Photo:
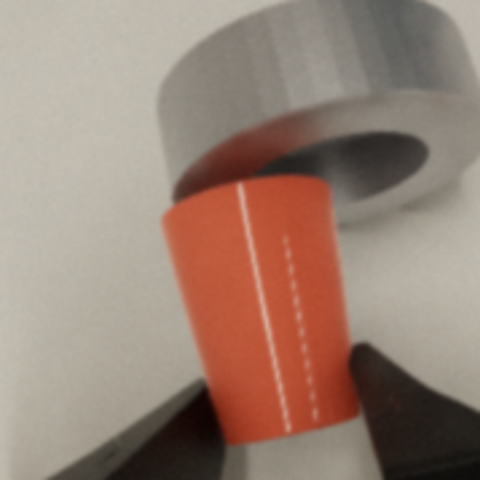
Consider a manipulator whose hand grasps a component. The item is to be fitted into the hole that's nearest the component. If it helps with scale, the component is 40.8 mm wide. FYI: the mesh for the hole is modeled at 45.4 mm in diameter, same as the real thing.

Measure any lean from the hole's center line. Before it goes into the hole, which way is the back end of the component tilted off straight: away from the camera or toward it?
The back end is tilted 4° away from the camera.

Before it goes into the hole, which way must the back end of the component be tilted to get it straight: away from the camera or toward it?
The back end must be tilted 4° toward the camera.

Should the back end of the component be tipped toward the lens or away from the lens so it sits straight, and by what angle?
Toward the lens, 4°

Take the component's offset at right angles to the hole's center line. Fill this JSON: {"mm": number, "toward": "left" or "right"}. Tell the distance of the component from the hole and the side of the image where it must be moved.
{"mm": 23, "toward": "right"}

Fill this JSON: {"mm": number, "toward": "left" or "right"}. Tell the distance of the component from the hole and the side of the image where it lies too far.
{"mm": 23, "toward": "left"}

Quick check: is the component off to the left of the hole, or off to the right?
It's off to the left.
